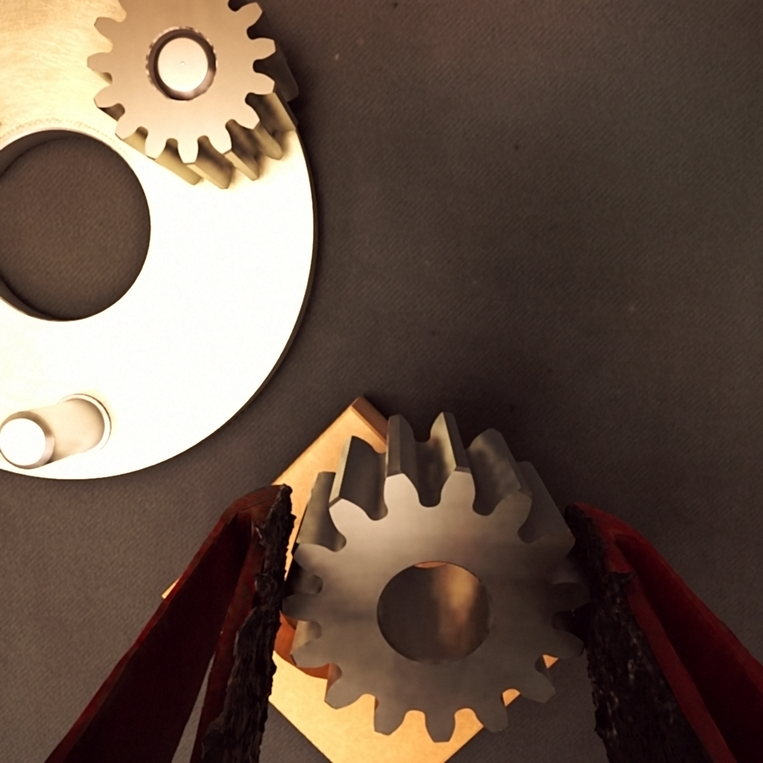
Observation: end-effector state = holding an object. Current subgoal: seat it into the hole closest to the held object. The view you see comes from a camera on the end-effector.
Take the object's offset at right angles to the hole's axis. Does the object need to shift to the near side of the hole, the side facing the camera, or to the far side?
far

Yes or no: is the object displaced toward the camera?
Yes

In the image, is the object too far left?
No

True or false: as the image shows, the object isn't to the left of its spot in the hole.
True

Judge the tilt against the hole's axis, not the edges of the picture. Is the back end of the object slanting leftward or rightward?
It slants rightward.

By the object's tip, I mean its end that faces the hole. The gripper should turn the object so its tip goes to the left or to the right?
So the tip goes to the right.

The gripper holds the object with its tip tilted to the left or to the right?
The tip is tilted to the left.

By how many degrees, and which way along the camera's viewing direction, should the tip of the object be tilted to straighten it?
9° away from the camera

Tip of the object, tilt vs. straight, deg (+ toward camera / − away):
9°
